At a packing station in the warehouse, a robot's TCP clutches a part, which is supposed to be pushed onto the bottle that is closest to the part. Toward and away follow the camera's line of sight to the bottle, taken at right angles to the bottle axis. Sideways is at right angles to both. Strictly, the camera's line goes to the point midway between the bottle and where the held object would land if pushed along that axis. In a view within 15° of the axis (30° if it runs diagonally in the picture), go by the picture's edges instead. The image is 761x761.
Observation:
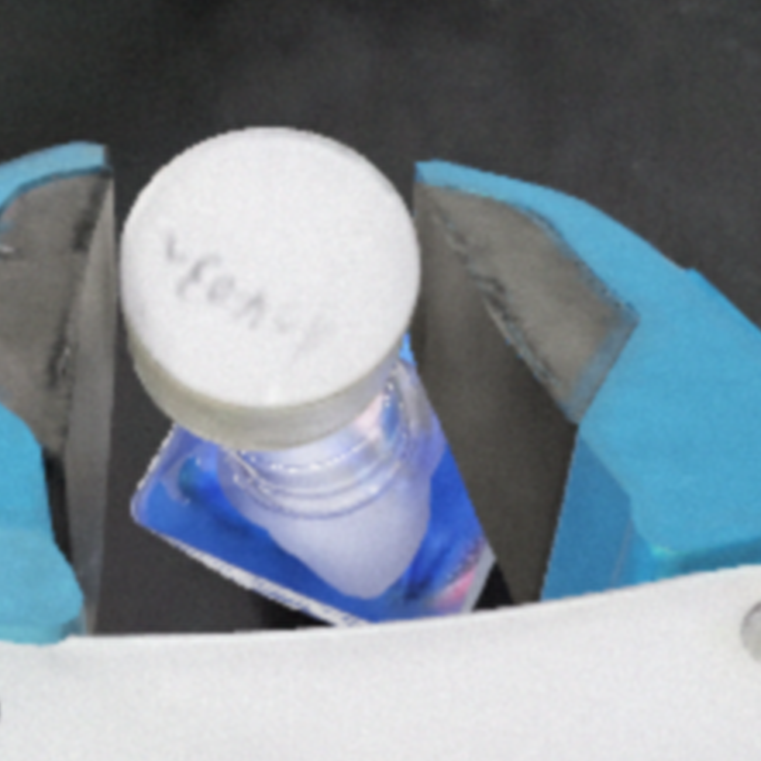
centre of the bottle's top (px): (297, 383)
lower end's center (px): (265, 316)
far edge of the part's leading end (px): (211, 200)
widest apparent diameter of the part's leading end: 277 px
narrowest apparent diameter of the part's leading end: 260 px
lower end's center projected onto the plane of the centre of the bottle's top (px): (298, 382)
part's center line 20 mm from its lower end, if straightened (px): (239, 263)
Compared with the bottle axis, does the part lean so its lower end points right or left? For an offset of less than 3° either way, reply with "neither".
left
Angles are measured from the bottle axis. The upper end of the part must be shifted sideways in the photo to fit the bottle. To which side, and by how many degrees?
Left, 9°
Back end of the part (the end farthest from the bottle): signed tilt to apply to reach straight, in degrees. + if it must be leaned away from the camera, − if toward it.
8°
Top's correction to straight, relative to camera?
8° away from the camera.
